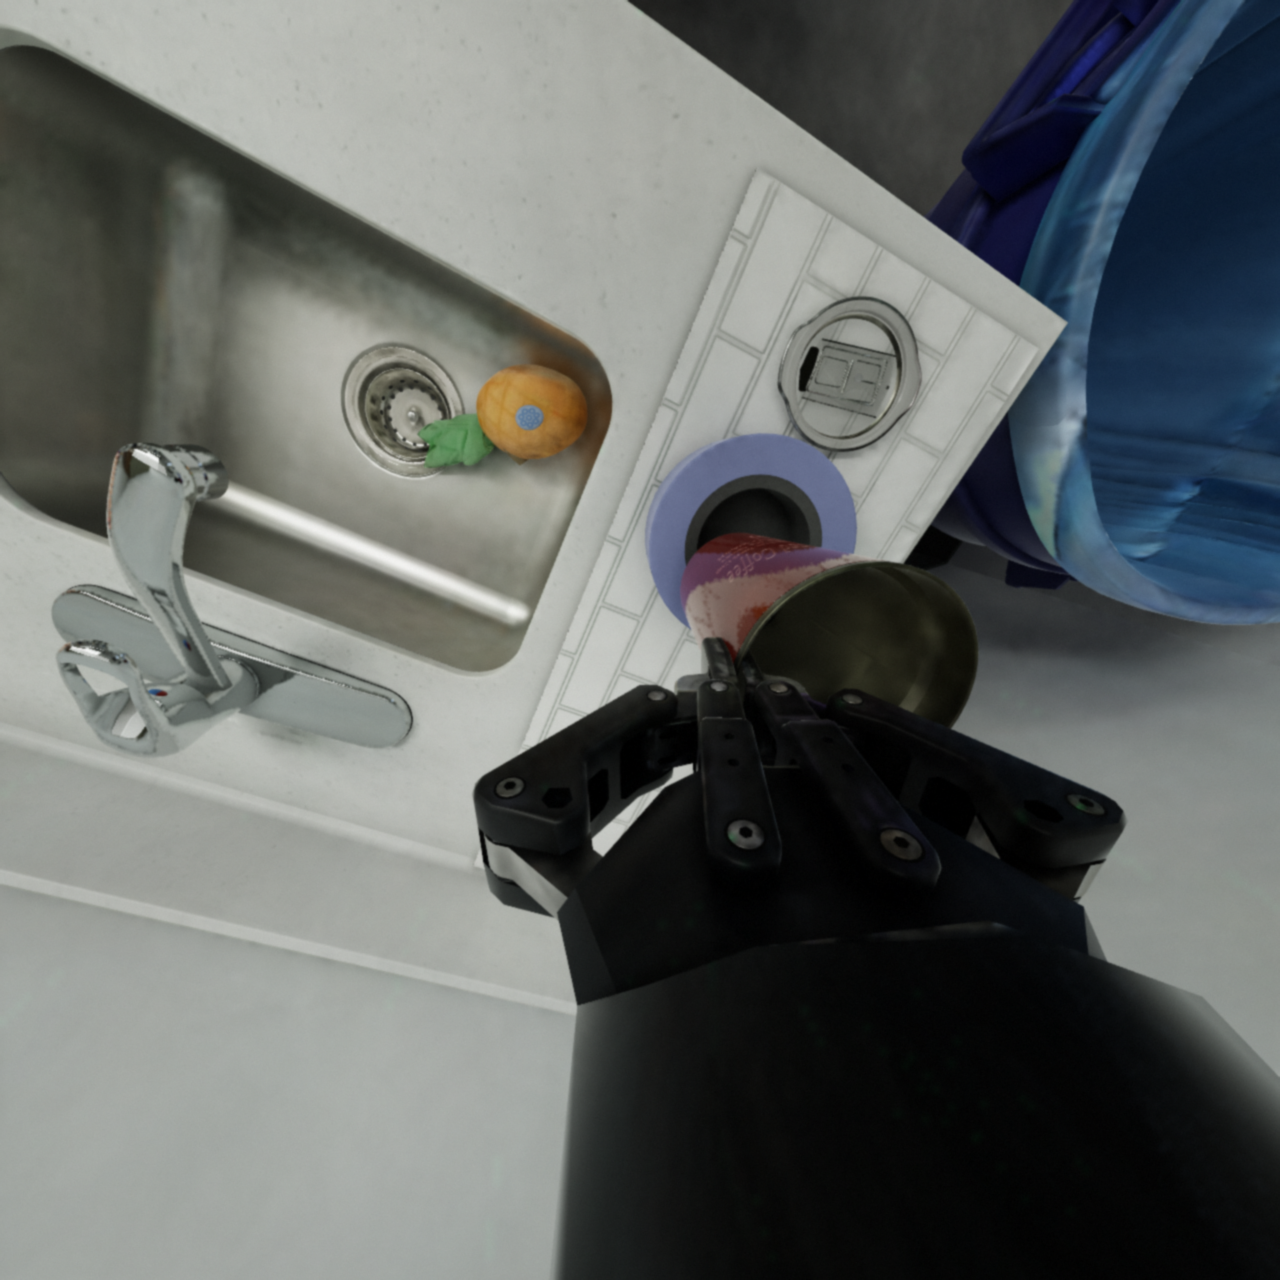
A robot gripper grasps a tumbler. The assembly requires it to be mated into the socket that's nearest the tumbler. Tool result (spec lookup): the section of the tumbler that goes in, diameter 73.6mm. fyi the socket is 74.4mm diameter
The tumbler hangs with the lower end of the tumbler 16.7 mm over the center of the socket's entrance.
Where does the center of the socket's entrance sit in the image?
[753, 548]
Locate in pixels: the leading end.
[733, 588]
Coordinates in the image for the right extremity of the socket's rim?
[809, 547]
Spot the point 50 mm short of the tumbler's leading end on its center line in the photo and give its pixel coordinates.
[761, 611]
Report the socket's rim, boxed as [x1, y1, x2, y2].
[697, 488, 809, 602]
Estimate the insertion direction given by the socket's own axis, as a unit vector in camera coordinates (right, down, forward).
[-0.05, -0.37, 0.93]
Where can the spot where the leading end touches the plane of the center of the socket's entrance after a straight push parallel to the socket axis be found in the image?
[727, 581]
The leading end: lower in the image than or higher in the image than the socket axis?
Lower
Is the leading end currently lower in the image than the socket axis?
Yes
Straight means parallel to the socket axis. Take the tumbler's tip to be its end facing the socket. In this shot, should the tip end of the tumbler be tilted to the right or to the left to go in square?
It should be tilted to the right.
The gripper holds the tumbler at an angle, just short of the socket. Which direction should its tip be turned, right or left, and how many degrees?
Right, 3 degrees
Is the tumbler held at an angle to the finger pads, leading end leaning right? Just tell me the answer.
No
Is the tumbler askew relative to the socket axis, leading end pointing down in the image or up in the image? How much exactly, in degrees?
Down, 1 degree
